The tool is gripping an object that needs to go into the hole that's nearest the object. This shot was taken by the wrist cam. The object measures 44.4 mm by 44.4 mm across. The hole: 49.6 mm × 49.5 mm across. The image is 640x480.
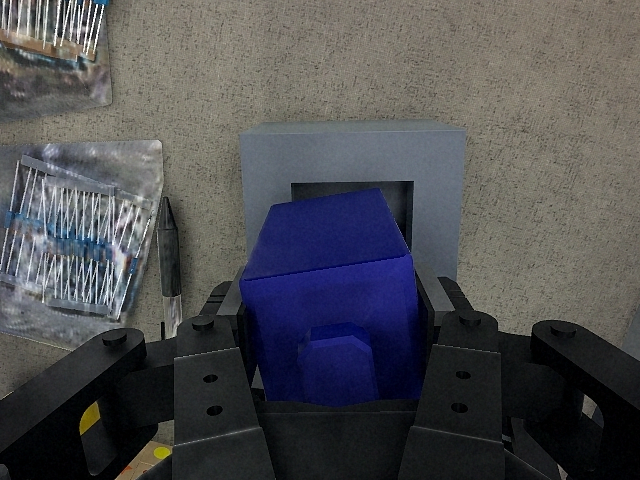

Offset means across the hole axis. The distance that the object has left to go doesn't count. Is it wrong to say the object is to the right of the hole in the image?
Yes
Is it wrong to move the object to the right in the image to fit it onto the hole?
No
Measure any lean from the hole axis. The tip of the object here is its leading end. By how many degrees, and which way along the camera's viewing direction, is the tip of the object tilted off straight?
2° toward the camera
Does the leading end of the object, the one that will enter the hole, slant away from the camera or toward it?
toward
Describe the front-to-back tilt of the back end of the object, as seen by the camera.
Leaning away from the camera
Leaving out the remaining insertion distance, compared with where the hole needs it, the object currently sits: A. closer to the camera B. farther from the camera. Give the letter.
B
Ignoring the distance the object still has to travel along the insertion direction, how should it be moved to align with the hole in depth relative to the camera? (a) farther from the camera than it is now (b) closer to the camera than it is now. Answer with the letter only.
b
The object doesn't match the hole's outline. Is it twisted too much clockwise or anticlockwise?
anticlockwise
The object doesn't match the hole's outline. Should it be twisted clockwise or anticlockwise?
clockwise
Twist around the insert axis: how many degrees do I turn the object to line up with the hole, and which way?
8°, clockwise
